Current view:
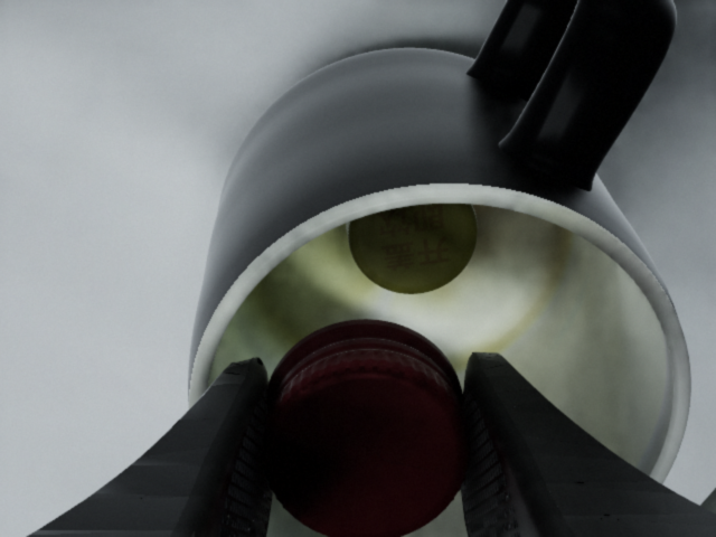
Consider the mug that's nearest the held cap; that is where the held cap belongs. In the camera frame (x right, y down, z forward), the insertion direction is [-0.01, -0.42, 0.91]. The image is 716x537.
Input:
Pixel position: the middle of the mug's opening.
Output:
(440, 425)
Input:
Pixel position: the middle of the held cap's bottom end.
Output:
(364, 410)
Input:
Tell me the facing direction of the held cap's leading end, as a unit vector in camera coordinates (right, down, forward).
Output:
[-0.02, -0.33, 0.94]
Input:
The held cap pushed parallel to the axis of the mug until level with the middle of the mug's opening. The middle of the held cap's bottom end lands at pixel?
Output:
(363, 397)
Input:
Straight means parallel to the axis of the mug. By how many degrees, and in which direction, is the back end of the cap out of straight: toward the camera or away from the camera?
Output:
5°, toward the camera
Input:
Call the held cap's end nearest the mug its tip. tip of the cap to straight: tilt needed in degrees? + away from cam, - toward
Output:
-5°
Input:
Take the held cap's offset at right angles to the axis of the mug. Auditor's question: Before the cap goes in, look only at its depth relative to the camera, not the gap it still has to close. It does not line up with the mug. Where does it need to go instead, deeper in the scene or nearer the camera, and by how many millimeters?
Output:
Deeper in the scene, 7 mm
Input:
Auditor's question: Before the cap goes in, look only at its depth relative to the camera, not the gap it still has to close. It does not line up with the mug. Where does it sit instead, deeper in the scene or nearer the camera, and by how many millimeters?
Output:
Nearer the camera, 7 mm
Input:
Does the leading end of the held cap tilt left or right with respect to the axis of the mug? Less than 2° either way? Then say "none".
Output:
none
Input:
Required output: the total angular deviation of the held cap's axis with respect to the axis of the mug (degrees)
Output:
5°
